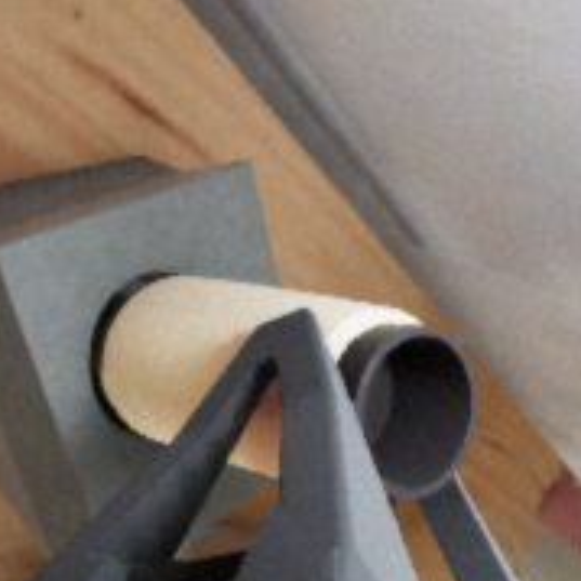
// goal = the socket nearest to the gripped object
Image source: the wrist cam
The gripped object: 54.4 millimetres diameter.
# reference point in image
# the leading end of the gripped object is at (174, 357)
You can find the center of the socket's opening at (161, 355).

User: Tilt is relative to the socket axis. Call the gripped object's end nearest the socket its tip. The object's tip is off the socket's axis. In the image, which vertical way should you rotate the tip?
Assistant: Down

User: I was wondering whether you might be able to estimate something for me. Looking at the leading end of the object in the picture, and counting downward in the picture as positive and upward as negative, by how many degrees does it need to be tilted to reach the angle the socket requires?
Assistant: +3°

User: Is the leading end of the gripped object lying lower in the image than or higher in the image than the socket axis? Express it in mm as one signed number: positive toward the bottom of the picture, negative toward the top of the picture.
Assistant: 0.2

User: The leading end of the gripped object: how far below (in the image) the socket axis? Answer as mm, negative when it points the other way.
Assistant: 0.2

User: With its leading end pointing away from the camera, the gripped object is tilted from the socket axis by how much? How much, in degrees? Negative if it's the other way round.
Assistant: 14

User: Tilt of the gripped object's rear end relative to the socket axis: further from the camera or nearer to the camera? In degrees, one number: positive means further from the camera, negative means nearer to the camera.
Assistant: -14
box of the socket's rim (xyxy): [89, 271, 221, 438]
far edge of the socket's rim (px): (221, 361)
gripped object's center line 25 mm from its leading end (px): (209, 365)
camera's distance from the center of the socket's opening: 24.1 cm
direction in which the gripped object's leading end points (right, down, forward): [-0.57, -0.04, 0.82]
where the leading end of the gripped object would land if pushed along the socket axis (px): (158, 355)
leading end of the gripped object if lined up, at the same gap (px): (177, 356)
